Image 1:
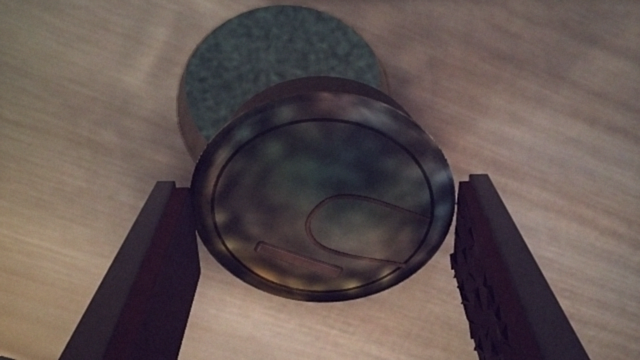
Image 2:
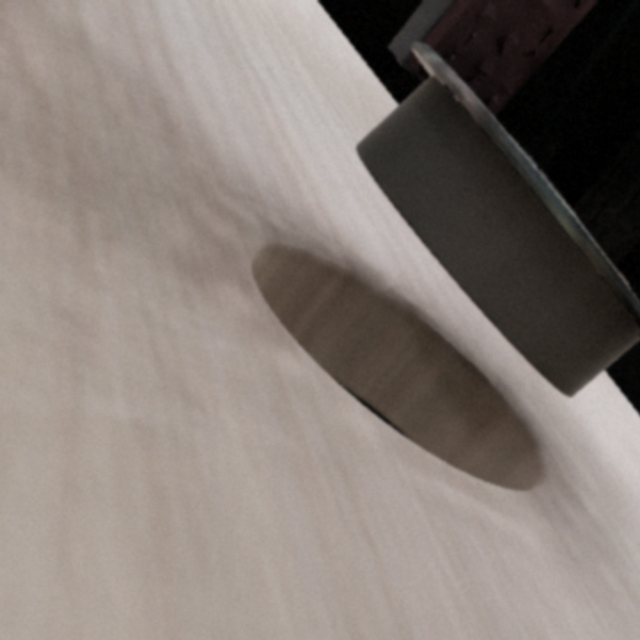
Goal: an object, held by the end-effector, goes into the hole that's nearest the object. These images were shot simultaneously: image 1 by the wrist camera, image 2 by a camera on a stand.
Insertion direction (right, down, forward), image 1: [-0.07, -0.45, 0.89]
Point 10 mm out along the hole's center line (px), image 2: (459, 305)
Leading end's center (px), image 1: (321, 168)
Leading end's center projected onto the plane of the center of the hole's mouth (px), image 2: (416, 341)
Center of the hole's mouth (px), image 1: (284, 112)
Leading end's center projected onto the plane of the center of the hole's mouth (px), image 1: (317, 145)

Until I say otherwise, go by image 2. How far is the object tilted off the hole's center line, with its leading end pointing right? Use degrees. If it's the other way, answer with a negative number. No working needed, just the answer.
-9.0

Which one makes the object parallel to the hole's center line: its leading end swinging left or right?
Right

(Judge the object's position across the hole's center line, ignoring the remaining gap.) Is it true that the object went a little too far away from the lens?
Yes

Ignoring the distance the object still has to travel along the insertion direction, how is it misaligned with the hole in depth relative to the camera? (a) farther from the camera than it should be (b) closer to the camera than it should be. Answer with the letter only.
a

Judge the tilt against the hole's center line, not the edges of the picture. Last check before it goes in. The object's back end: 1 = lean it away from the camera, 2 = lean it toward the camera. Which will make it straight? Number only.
2
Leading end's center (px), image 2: (468, 276)
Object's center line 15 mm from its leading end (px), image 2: (553, 201)
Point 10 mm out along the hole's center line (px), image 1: (286, 130)
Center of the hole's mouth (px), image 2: (410, 364)

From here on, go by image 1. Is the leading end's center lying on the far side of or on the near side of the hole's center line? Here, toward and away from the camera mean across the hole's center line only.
Far side

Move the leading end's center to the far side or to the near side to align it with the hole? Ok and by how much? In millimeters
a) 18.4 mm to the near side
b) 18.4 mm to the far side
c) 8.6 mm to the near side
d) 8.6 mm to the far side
c
